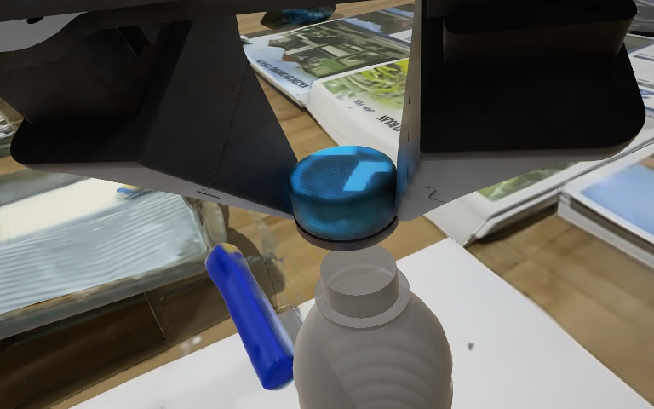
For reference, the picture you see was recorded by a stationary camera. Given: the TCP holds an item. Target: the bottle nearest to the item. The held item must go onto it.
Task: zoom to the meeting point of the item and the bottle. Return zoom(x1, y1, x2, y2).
zoom(260, 150, 460, 350)
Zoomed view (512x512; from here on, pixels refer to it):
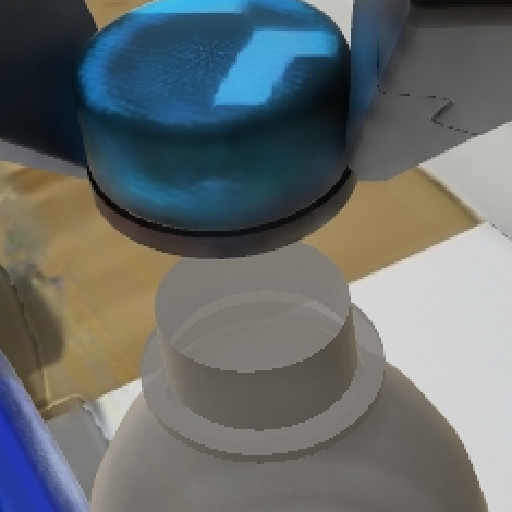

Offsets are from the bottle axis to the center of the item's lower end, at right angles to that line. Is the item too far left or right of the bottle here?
left

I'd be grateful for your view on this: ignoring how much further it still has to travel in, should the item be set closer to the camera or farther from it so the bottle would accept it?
farther

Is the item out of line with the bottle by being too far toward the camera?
Yes

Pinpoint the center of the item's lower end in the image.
(223, 167)

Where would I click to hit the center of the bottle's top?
(251, 298)

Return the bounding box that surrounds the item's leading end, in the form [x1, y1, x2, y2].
[91, 90, 359, 259]

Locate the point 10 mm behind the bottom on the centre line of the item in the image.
(215, 98)

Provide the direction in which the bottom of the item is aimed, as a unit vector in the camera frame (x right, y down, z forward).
[0.12, 0.80, 0.59]

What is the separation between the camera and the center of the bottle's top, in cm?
14.7 cm

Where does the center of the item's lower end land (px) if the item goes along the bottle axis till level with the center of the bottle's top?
(239, 312)
